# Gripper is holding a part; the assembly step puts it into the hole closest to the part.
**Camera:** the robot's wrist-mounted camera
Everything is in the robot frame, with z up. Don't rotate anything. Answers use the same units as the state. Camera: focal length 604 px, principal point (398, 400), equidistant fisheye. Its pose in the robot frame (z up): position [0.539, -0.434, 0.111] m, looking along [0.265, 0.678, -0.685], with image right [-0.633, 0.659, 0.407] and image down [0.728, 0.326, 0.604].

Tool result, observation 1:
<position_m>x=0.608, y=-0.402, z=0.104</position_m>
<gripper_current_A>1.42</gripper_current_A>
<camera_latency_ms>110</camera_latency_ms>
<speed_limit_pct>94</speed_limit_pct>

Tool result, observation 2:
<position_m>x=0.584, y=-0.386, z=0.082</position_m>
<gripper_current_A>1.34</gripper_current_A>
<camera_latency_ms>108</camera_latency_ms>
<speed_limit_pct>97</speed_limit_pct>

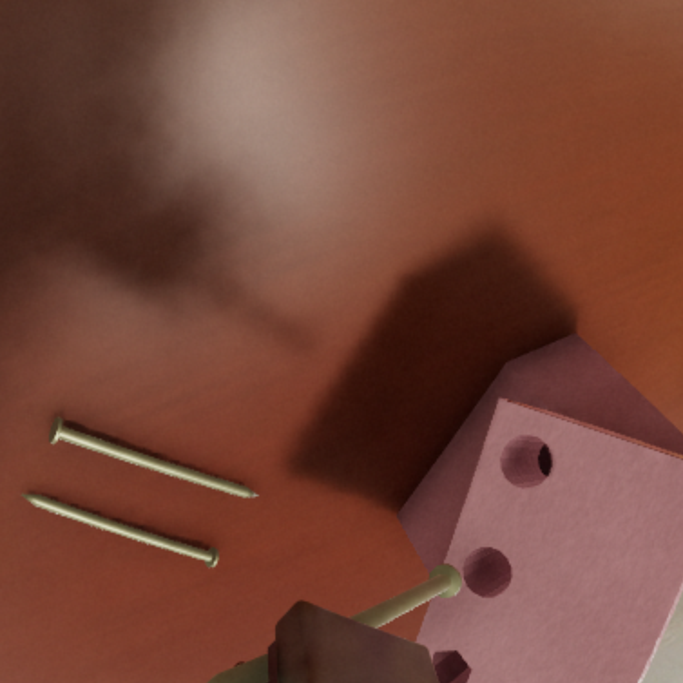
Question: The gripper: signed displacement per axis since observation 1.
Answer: x=-0.024, y=0.016, z=-0.022

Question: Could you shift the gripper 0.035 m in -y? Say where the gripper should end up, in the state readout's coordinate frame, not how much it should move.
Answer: x=0.584, y=-0.421, z=0.082

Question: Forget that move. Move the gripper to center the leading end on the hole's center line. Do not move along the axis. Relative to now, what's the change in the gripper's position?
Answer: x=-0.001, y=0.001, z=0.002

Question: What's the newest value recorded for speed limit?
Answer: 97%
